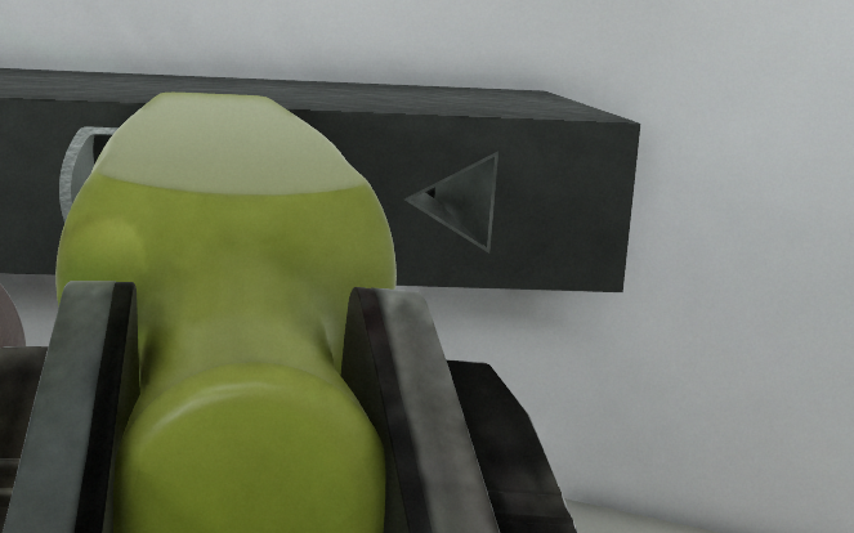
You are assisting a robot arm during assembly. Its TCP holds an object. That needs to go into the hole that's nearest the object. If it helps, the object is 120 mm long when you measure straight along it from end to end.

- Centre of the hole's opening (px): [162, 190]
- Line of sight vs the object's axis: 13°
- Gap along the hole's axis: 2 mm
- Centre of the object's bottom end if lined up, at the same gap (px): [162, 193]
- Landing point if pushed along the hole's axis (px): [211, 139]
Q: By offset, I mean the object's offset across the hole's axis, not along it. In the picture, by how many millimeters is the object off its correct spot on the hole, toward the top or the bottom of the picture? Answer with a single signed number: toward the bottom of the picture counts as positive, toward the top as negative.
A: -12 mm
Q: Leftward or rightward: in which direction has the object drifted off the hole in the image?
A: Rightward
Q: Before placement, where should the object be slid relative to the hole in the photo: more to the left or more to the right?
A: It should be slid more to the left.
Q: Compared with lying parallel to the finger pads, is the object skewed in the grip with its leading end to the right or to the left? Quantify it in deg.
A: Left, 1°
